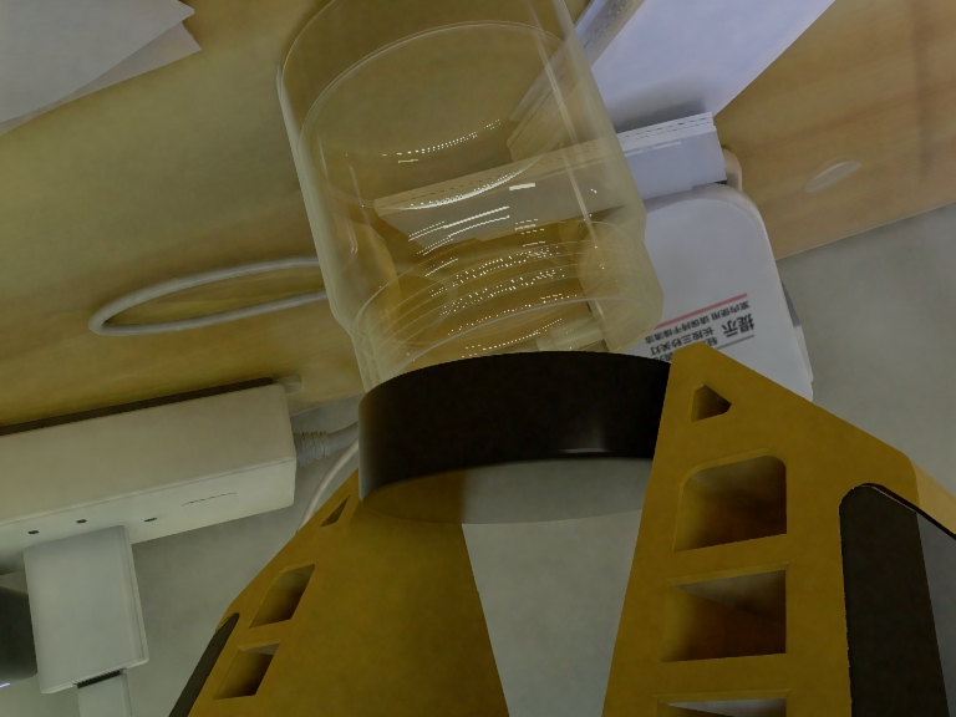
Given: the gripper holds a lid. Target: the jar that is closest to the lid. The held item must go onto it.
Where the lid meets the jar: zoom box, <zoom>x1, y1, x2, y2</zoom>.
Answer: <zoom>220, 197, 740, 717</zoom>
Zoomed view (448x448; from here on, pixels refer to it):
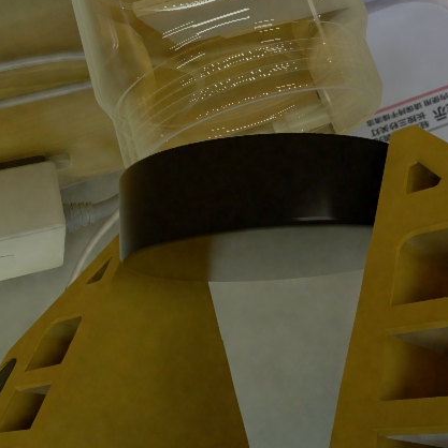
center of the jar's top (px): [257, 141]
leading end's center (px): [268, 177]
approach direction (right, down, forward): [-0.28, -0.92, 0.29]
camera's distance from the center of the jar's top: 11.7 cm
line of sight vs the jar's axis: 74 degrees
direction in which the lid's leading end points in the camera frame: [-0.06, -0.94, 0.34]
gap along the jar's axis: 7 mm
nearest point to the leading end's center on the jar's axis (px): [268, 177]
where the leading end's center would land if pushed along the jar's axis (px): [257, 141]
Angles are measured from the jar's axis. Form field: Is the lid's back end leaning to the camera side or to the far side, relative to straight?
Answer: The back end leans 4° to the camera side.
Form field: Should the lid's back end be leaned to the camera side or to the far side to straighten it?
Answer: The back end should be leaned 4° to the far side.
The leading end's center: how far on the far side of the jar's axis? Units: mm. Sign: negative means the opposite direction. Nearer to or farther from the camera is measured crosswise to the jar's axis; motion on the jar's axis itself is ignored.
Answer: 0
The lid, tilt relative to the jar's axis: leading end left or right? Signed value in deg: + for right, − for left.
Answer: 12
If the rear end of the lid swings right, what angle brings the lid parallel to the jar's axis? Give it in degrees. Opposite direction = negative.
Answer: 12
